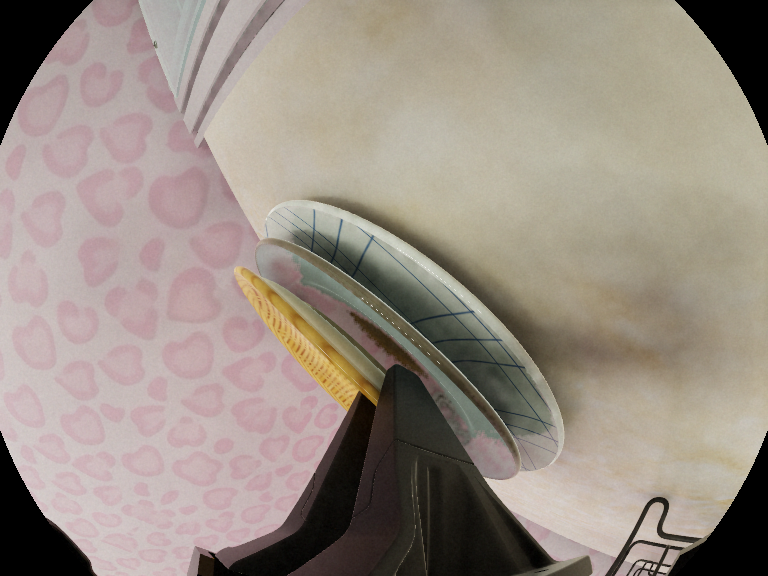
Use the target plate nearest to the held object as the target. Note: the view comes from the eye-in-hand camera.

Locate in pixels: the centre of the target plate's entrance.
[366, 382]
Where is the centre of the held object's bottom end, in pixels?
[355, 369]
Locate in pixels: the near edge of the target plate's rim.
[412, 346]
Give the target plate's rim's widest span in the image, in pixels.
332 px
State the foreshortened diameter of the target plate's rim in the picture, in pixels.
73 px
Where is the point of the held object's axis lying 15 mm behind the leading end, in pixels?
[338, 386]
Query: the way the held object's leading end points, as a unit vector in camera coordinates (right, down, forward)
[0.66, -0.62, 0.43]
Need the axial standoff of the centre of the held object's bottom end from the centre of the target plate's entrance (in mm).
2.3 mm
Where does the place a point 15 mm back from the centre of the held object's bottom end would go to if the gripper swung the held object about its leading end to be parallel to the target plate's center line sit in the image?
[338, 386]
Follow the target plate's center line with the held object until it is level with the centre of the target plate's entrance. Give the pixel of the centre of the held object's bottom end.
[357, 366]
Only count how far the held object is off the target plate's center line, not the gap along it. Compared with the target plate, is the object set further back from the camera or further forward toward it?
Further forward
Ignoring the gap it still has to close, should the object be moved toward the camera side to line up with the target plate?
No
